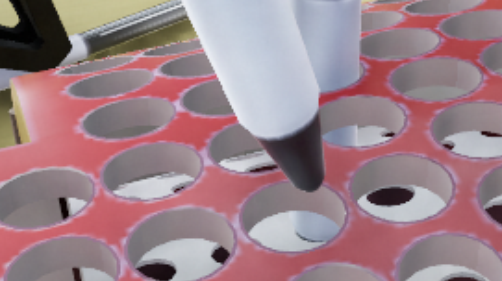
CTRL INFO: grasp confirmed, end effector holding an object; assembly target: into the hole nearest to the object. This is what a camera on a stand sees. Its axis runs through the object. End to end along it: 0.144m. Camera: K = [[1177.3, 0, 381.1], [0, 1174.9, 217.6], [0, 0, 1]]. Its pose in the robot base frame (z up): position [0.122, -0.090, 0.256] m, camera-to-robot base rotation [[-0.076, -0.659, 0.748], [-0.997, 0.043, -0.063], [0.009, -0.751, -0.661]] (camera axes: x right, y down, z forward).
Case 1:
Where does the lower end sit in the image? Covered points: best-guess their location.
[312, 185]
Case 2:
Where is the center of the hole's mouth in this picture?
[295, 215]
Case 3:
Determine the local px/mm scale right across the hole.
8.0
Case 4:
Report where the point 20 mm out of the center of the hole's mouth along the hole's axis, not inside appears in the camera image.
[288, 83]
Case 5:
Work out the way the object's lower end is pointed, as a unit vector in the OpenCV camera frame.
[0.26, 0.70, 0.66]
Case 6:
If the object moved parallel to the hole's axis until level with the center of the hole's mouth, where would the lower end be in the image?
[313, 204]
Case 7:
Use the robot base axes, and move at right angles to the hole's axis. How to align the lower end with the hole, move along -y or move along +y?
+y
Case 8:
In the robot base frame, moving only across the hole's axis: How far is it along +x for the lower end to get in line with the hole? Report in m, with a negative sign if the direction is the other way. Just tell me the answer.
-0.0020
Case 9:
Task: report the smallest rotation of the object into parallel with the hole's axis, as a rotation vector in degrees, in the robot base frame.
[16, 1, 0]
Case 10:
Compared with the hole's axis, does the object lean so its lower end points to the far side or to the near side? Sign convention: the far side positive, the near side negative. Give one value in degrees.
1
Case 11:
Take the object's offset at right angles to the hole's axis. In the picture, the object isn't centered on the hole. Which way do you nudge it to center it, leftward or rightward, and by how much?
Leftward, 2.3 mm
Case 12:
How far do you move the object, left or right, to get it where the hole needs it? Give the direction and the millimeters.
2.3 mm left
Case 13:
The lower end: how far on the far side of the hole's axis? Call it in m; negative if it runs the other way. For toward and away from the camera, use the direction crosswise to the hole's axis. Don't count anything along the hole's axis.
0.0020
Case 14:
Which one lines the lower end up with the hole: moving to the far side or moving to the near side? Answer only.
near side
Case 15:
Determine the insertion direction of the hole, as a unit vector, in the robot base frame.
[0.00, 0.00, -1.00]
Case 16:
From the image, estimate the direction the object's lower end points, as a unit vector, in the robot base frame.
[0.01, -0.27, -0.96]
